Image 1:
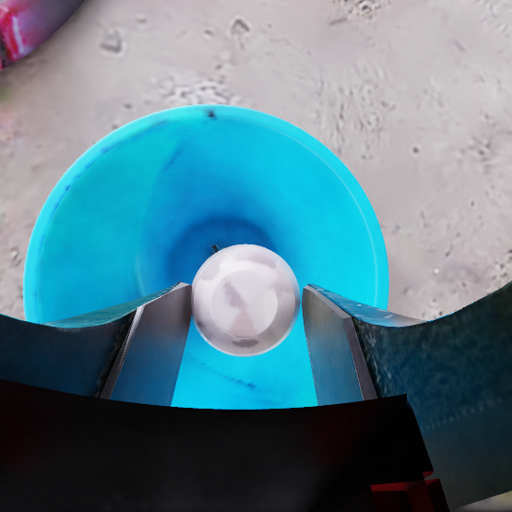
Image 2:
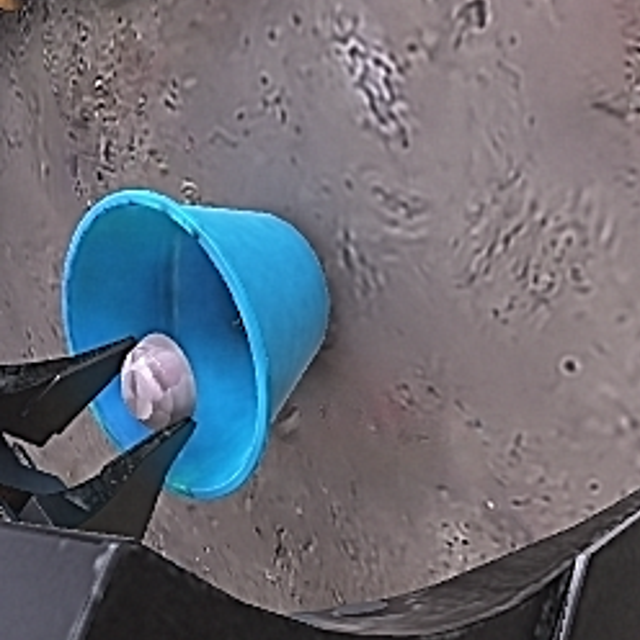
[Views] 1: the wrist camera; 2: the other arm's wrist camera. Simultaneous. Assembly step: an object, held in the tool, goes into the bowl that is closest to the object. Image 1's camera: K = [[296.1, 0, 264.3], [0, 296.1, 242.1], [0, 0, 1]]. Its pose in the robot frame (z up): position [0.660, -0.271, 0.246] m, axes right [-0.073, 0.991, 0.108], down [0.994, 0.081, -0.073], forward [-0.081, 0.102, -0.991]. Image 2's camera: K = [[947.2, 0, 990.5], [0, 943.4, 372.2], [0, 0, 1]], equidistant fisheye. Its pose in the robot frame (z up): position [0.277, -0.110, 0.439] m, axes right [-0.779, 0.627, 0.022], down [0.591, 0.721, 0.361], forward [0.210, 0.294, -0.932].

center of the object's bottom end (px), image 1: (245, 299)
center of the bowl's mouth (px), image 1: (219, 276)
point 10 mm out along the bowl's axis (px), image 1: (218, 277)
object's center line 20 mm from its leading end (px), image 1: (244, 303)
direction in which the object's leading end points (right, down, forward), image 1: [-0.04, 0.12, 0.99]
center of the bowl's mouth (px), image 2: (172, 343)
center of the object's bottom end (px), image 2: (165, 381)
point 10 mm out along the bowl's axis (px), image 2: (159, 350)
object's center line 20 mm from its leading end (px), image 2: (139, 393)
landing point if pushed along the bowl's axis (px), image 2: (181, 372)
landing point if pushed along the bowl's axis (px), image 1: (244, 296)

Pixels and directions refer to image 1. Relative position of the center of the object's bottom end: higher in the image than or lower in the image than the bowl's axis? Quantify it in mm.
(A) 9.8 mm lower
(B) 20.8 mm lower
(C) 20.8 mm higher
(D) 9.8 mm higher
A

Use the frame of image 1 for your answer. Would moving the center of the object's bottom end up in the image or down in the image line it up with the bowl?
up

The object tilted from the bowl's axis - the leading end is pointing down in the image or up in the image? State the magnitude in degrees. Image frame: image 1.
down, 2°

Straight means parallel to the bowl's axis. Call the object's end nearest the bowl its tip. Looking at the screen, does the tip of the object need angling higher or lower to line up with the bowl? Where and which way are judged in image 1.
Higher

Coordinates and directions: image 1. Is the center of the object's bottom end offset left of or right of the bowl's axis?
right

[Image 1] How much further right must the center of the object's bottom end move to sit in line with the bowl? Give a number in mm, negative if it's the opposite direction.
-12.5

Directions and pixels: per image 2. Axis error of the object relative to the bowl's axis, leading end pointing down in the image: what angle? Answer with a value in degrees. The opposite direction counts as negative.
4
